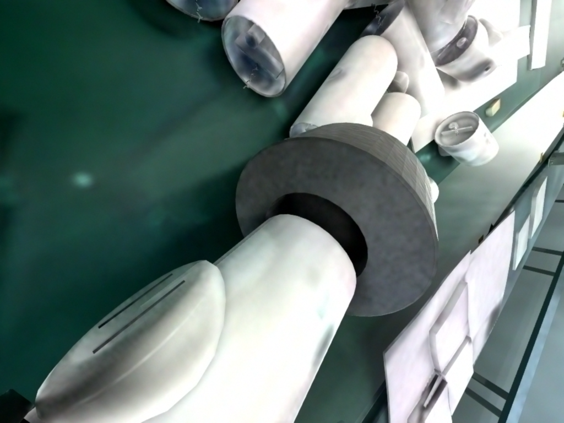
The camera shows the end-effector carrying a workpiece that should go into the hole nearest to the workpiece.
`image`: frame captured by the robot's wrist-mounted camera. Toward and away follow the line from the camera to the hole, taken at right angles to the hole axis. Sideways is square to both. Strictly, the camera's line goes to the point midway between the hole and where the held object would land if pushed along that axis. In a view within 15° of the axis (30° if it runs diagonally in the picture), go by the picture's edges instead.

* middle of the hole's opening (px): [309, 242]
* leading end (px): [305, 256]
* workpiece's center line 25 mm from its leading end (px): [267, 303]
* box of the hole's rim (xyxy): [265, 192, 367, 284]
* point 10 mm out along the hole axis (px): [298, 257]
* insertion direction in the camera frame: [0.53, -0.46, 0.71]
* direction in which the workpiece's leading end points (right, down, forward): [0.60, -0.50, 0.62]
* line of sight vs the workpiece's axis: 56.2 degrees
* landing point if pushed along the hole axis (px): [308, 252]
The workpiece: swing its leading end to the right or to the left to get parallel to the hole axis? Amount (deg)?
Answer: 3.5 degrees left
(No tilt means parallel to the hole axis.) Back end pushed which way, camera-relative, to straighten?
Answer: Toward the camera.
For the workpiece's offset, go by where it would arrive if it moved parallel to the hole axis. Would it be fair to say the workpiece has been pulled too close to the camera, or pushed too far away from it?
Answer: pushed
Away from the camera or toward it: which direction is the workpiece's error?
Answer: Away from the camera.
